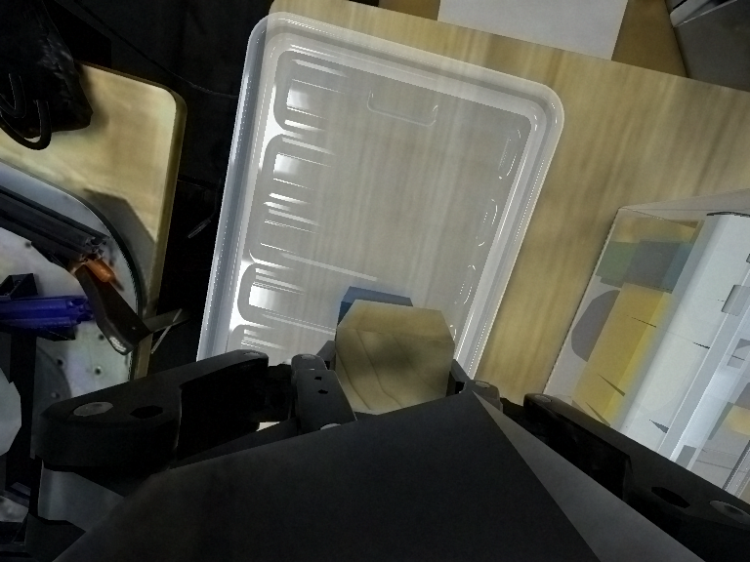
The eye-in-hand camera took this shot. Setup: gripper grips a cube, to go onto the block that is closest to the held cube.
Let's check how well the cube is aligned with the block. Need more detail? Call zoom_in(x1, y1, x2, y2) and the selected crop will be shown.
zoom_in(310, 210, 510, 410)
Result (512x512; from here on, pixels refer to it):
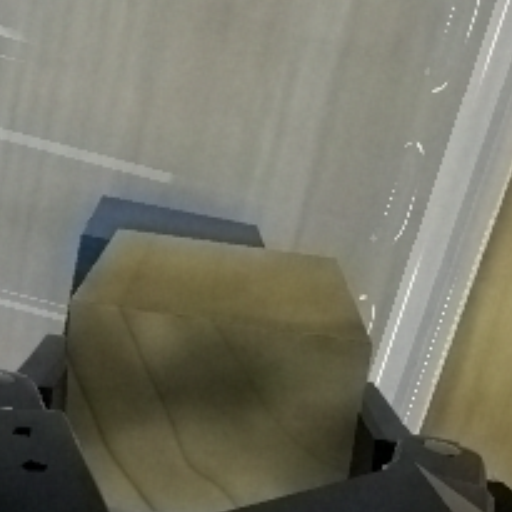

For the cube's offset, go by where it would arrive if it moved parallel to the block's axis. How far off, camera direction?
10 mm too close to the camera.

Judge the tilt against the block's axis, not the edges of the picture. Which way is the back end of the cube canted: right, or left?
It's canted left.

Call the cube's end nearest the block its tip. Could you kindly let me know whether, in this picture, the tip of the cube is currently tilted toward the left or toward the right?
The tip is tilted toward the right.

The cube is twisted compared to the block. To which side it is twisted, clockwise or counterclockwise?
Counterclockwise

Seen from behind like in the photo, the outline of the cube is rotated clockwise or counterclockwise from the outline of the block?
counterclockwise

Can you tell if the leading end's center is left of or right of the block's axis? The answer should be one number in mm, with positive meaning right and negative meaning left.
+13

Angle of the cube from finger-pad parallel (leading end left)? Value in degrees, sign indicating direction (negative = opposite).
-2

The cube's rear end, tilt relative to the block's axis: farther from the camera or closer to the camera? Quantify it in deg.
0 deg
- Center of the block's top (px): (159, 344)
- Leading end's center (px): (212, 349)
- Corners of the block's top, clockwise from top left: (80, 233), (275, 271), (234, 450), (47, 413)
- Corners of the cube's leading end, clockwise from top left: (117, 227), (338, 257), (304, 467), (95, 434)
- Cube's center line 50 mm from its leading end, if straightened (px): (220, 465)
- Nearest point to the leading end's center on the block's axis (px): (154, 387)
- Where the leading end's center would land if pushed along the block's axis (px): (209, 310)
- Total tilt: 4 deg
